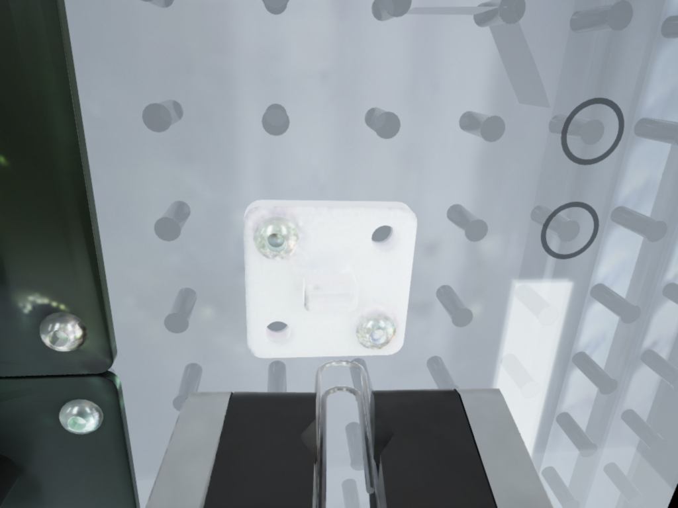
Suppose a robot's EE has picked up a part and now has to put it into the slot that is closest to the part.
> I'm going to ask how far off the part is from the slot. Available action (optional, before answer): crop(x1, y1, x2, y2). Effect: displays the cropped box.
crop(160, 150, 510, 500)
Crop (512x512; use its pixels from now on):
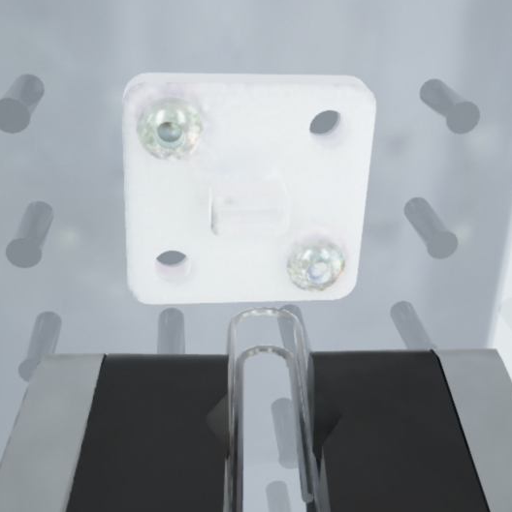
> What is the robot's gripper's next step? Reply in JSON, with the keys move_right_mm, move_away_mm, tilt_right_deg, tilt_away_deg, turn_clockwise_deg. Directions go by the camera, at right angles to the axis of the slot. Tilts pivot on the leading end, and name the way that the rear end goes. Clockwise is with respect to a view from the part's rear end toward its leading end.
{"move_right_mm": 0.9, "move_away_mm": 6.1, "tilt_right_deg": 4, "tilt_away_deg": 7, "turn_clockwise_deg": 2}
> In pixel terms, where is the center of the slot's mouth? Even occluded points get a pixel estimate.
(250, 216)
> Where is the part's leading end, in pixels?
(263, 308)
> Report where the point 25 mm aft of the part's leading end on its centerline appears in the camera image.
(270, 472)
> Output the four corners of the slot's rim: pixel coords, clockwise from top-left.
(220, 210), (282, 209), (281, 222), (219, 223)
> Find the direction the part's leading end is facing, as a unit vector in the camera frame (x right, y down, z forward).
[-0.02, -0.27, 0.96]
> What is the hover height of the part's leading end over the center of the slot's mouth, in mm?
33.0 mm
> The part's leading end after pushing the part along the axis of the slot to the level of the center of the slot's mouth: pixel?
(238, 183)
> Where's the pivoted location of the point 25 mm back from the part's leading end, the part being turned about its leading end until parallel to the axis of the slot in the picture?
(302, 500)
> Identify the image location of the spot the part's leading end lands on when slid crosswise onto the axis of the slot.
(280, 350)
